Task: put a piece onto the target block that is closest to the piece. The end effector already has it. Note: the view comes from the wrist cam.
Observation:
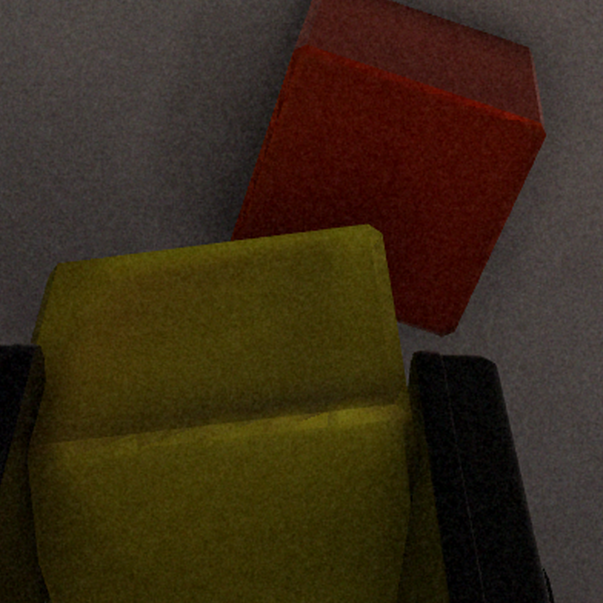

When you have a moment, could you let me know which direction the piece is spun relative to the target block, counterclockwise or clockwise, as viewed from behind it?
Counterclockwise

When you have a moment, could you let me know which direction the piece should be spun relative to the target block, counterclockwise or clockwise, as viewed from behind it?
Clockwise

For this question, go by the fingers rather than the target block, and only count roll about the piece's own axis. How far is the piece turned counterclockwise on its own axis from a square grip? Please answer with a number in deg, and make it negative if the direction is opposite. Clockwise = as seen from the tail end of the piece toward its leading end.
11

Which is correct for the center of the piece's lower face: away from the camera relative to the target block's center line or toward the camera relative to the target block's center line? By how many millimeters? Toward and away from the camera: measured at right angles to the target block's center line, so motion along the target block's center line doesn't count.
6 mm away

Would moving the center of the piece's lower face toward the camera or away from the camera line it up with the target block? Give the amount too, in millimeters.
6 mm toward

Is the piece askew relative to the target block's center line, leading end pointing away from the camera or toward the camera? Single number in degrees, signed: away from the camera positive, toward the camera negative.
-2

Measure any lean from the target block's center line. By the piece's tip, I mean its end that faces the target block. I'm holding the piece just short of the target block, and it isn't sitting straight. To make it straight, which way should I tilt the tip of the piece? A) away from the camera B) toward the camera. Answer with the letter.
A

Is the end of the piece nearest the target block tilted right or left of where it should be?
left
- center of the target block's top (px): (378,201)
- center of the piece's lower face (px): (238,374)
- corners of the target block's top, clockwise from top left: (294,40), (552,127), (453,344), (220,267)
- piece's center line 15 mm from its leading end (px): (236,476)
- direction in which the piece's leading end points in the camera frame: [0.01, -0.55, 0.83]
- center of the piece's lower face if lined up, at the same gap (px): (359,344)
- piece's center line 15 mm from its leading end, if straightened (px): (212,467)
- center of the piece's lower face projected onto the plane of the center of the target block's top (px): (279,229)
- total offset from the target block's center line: 12 mm
